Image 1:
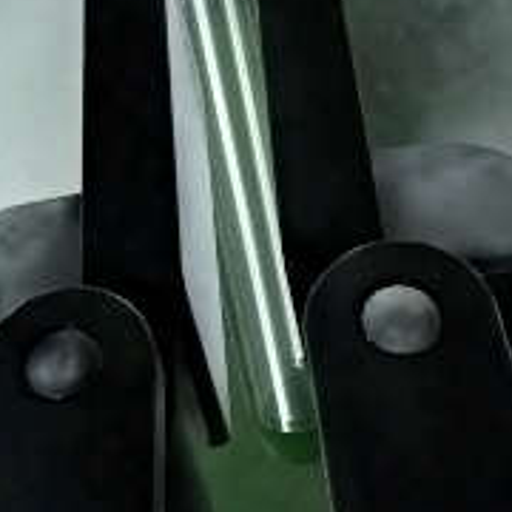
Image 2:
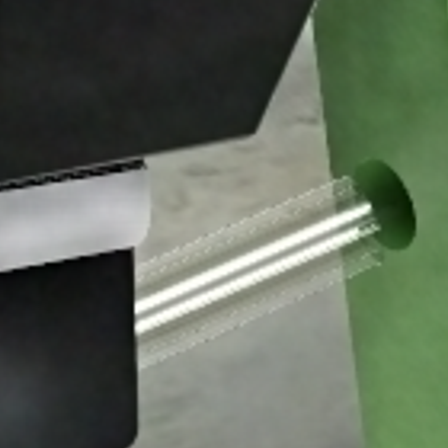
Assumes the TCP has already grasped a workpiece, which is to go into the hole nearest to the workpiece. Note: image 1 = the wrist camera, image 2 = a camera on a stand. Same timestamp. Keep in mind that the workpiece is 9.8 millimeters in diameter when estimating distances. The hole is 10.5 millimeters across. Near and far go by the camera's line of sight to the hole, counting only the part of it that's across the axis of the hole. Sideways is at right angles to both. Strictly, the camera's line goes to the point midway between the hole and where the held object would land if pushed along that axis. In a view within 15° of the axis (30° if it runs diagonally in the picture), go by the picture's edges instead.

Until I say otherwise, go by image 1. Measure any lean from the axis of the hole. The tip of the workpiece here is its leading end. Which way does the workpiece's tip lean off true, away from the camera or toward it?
Toward
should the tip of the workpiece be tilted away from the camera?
yes
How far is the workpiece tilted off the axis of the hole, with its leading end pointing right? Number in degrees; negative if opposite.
-17
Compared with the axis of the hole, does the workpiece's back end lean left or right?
right
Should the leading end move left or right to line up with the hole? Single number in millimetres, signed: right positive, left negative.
0
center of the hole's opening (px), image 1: (308, 415)
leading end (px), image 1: (293, 395)
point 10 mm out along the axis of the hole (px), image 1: (268, 355)
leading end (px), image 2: (365, 218)
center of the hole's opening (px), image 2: (383, 204)
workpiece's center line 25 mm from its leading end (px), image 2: (147, 313)
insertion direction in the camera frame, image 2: [0.77, -0.31, 0.56]
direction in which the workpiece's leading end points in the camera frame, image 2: [0.88, -0.37, 0.29]
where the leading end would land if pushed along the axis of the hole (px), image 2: (385, 209)
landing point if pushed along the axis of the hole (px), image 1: (304, 412)
